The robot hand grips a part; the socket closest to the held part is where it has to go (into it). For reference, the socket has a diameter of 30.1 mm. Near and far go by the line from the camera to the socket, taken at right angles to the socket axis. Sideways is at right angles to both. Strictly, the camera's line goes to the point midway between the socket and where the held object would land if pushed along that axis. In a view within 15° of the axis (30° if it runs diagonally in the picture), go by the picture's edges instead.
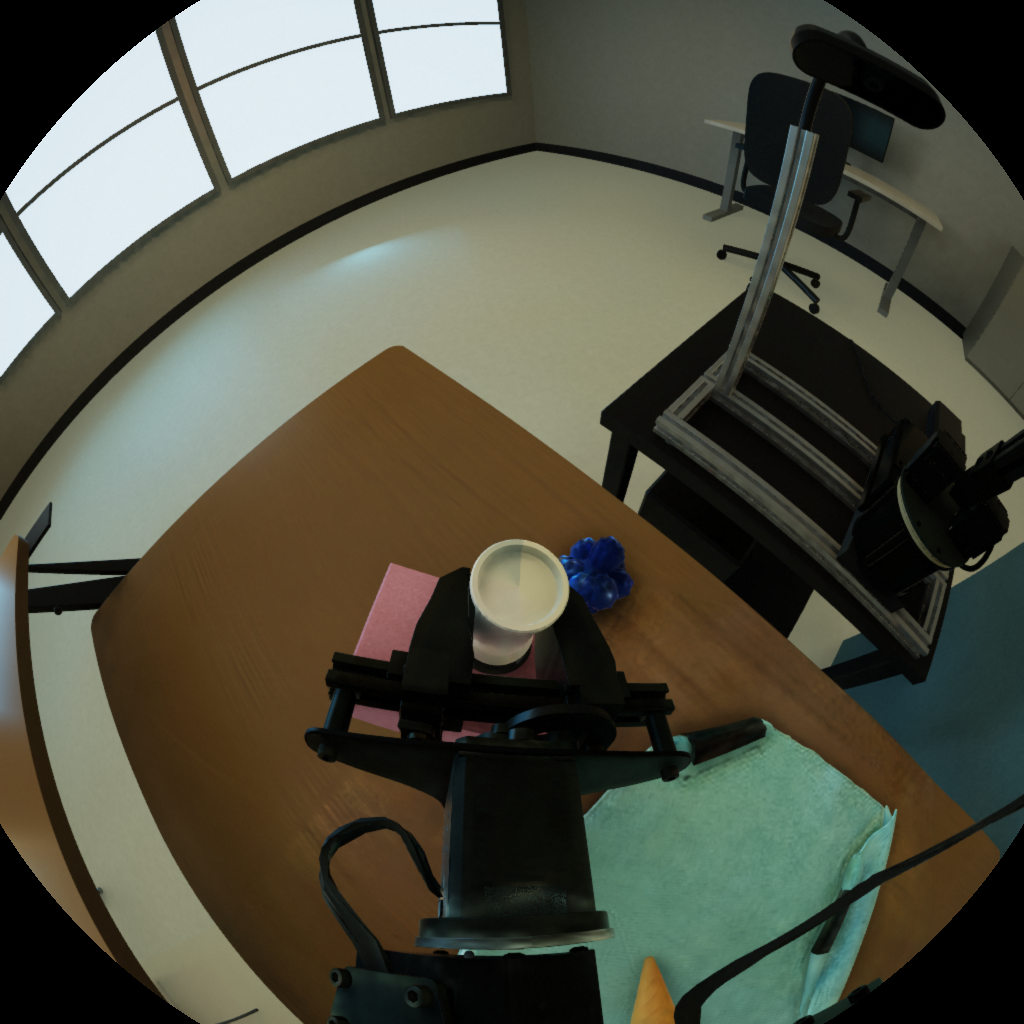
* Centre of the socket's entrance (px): (491, 636)
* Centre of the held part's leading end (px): (496, 629)
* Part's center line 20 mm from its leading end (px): (504, 614)
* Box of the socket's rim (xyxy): [454, 605, 527, 670]
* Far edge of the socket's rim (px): (505, 609)
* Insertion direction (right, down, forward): [-0.28, 0.69, 0.66]
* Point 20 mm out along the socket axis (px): (504, 611)
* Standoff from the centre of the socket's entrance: 5.6 mm
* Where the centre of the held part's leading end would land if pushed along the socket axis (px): (493, 635)
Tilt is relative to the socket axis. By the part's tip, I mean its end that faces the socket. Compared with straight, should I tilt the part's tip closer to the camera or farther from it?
Closer to the camera.
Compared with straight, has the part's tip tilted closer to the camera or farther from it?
Farther from the camera.
